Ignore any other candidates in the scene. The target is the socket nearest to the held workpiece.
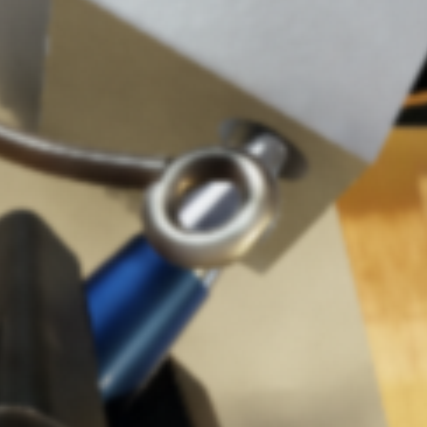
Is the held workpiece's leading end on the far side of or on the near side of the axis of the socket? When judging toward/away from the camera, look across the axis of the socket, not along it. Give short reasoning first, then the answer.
Leading end at [275, 143], socket at [263, 150]
Gap along the axis ≈ 2.4 mm
Pushed straight in, it lands at [287, 123]
Its miss has a component of 34.9 px to the near side
Scale that way ≈ 4.46 px/mm
Offset = 34.9 / 4.46 = 7.8 mm
=> Near side
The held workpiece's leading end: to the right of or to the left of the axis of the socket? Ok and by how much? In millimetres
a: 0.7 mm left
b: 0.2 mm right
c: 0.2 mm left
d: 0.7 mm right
d
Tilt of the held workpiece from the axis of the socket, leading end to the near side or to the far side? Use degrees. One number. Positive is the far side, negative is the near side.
-3
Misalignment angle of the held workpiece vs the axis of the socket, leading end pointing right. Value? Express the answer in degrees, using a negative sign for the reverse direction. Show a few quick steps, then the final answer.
Leading end at [275, 143]
20 mm back along its center line: [136, 307]
If it were straight, that would be at [169, 326]
The difference has a component of 38.7 px left
At about 11.65 px/mm, that's 38.7 / 11.65 = 3.3 mm
Its tail end leans asin(3.3 / 20) = 9° that way, so its leading end points right
=> 9
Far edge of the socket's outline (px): [253, 168]
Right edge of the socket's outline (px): [308, 175]
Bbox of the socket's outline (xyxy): [218, 118, 309, 180]
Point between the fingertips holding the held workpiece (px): [36, 364]
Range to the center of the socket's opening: 10.4 cm
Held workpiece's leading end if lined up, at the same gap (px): [252, 169]
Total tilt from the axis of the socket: 10 degrees
